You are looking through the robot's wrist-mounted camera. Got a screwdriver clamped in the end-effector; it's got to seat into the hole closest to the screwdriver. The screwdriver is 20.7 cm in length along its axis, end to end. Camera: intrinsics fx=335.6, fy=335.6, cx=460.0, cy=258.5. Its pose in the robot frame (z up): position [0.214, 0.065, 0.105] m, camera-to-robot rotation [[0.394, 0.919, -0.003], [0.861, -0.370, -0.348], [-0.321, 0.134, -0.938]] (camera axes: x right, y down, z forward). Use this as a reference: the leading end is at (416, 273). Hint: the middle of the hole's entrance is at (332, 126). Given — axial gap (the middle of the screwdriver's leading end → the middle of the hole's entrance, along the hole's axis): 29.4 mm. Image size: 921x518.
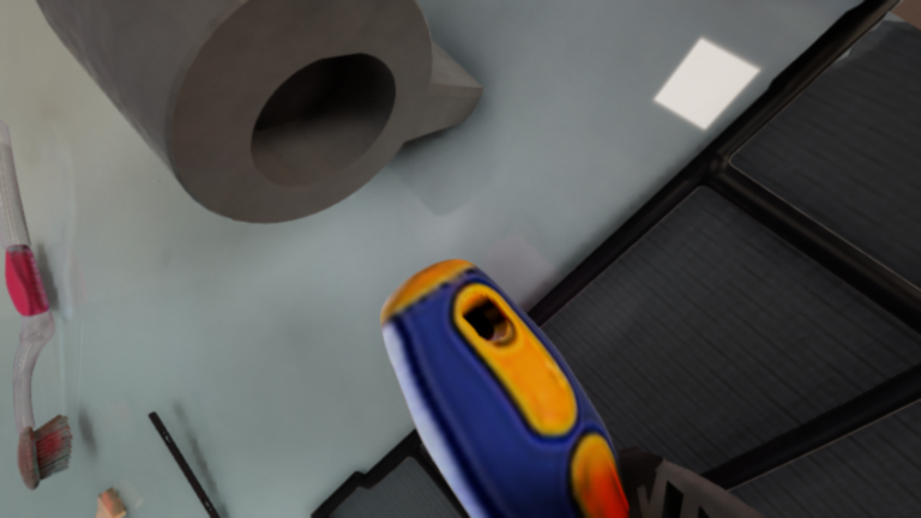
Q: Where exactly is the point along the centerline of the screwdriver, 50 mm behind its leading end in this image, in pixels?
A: (547, 484)

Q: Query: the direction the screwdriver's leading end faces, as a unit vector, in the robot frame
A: [-0.98, -0.18, -0.03]

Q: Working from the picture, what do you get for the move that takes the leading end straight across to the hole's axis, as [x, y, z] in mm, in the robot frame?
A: [-4.4, 11.2, 8.6]

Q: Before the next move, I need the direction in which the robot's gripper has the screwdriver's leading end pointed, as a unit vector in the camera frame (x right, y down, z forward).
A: [-0.53, -0.84, 0.09]

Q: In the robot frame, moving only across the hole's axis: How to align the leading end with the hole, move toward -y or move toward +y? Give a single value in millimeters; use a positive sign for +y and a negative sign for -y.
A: +11.2

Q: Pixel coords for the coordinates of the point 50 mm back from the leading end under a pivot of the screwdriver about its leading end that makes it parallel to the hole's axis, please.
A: (587, 458)

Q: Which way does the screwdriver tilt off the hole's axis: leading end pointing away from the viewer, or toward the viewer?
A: toward

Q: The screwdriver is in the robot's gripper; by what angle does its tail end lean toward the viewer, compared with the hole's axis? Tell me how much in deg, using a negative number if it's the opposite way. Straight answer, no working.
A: -3

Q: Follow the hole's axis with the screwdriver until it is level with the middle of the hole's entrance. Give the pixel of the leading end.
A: (329, 179)

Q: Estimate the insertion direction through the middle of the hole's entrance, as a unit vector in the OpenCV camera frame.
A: [-0.68, -0.72, 0.13]

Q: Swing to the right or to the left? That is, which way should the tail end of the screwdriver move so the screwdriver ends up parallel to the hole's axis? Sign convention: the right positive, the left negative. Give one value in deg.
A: +11

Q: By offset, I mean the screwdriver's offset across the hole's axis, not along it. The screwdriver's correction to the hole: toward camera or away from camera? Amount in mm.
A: Toward camera, 12.7 mm.

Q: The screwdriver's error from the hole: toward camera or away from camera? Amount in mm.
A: Away from camera, 12.7 mm.
